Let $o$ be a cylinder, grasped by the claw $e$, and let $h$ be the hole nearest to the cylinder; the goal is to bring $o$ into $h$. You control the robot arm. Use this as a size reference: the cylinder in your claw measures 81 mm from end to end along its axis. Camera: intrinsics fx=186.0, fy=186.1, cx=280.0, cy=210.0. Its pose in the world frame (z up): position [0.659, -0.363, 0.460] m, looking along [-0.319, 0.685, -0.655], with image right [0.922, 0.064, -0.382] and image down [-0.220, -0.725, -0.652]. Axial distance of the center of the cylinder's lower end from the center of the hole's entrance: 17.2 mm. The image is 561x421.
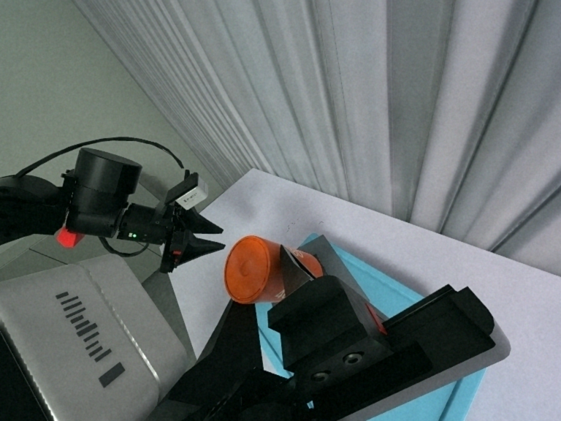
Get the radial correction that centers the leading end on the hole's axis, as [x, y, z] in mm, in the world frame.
[-0.3, 0.5, 0.0]
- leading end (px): [302, 275]
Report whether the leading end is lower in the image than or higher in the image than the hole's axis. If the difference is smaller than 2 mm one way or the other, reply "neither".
neither
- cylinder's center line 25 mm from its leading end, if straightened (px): [293, 264]
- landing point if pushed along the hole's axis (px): [306, 282]
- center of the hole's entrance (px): [306, 281]
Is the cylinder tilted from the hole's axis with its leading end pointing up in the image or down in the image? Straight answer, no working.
up
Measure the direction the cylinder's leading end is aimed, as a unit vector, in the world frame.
[0.23, 0.30, -0.92]
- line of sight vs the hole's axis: 27°
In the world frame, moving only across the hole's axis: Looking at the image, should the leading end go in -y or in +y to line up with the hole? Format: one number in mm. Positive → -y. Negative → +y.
-0.5
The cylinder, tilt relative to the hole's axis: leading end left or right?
right
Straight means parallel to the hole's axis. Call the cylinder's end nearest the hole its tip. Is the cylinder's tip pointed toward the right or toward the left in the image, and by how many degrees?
Toward the right, 15°
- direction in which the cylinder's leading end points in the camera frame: [0.59, 0.33, 0.74]
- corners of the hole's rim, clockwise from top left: [279, 273], [316, 253], [339, 291], [295, 316]
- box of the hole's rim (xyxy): [279, 253, 339, 316]
